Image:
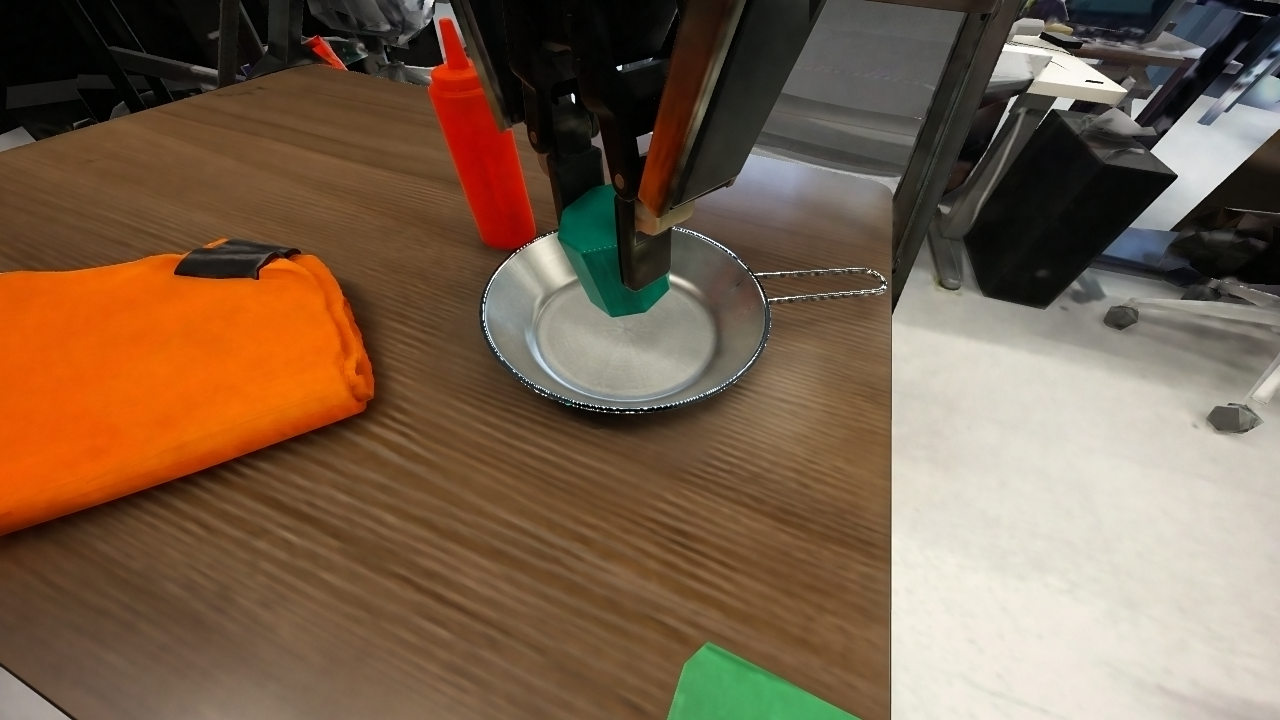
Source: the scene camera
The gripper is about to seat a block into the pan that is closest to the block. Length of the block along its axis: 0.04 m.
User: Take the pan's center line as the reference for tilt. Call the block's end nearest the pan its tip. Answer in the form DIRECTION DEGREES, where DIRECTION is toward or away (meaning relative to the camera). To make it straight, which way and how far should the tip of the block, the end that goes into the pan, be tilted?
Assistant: toward 9
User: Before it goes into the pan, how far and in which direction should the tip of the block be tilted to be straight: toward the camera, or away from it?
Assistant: 9° toward the camera
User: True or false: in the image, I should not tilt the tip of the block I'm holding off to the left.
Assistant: False
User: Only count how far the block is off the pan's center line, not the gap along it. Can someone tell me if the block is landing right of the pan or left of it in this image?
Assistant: It's landing right of it.
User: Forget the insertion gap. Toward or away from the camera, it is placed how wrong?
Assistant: Too much toward the camera
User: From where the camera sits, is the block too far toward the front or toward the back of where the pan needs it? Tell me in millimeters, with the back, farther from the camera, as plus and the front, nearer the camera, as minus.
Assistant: -2 mm
